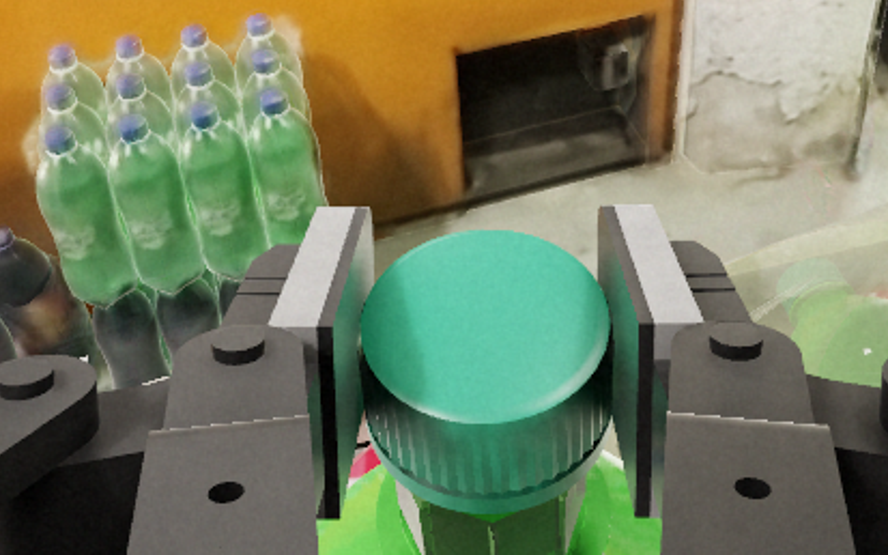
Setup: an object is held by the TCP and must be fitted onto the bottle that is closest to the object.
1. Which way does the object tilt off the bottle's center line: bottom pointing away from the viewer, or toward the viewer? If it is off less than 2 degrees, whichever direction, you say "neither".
neither
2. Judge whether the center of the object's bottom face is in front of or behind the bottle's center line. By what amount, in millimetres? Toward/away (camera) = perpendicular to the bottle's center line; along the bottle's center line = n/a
in front, 1.5 mm
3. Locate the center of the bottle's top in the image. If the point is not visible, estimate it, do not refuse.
[489, 442]
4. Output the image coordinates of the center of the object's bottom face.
[489, 401]
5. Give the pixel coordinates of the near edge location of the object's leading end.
[496, 514]
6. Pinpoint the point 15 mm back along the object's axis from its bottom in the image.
[484, 322]
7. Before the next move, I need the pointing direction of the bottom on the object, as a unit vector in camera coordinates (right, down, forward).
[0.05, 0.81, 0.58]
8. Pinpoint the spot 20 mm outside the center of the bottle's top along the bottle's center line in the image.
[482, 343]
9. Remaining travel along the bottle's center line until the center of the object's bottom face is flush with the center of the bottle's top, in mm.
10.6 mm
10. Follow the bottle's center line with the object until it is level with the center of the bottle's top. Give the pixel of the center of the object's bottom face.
[492, 451]
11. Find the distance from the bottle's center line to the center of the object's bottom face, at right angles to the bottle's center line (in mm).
1.6 mm
